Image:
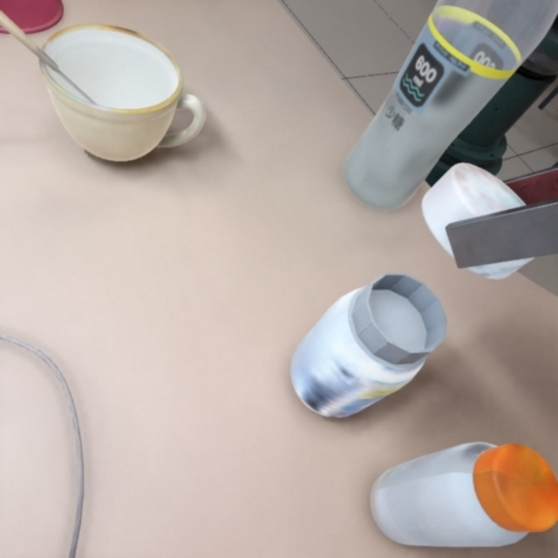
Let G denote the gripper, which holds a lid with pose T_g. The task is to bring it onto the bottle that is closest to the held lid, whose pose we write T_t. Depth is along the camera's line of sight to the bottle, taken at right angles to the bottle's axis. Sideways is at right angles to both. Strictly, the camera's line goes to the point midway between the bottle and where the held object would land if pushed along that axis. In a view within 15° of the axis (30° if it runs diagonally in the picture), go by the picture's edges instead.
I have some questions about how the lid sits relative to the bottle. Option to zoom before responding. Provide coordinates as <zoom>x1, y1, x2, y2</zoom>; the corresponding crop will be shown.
<zoom>298, 150, 558, 410</zoom>
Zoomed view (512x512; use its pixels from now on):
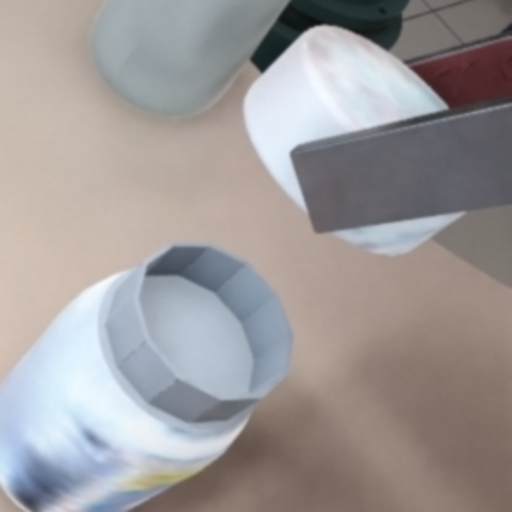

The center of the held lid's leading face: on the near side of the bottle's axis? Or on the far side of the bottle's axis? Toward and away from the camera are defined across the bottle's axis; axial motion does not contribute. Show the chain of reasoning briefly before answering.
Leading end at (329, 165), bottle at (215, 317)
Gap along the axis ≈ 40.0 mm
Pushed straight on, it lands at (234, 252)
Its miss has a component of 58.7 px to the far side
Scale that way ≈ 2.77 px/mm
Offset = 58.7 / 2.77 = 21.2 mm
=> Far side

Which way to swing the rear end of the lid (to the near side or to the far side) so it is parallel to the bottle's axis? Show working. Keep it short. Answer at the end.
Leading end at (329, 165)
10 mm back along its center line: (363, 137)
If it were straight, that would be at (358, 139)
The difference has a component of 5.8 px to the far side
At about 2.71 px/mm, that's 5.8 / 2.71 = 2.1 mm
Its rear end leans asin(2.1 / 10) = 12° that way, so its leading end points to the near side
=> Near side

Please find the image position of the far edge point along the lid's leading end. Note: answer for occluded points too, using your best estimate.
(363, 137)

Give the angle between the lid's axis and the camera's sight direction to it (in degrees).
66°

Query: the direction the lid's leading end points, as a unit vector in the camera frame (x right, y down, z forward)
[-0.46, 0.56, 0.69]

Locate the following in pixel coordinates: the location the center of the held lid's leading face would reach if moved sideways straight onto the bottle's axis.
(313, 235)
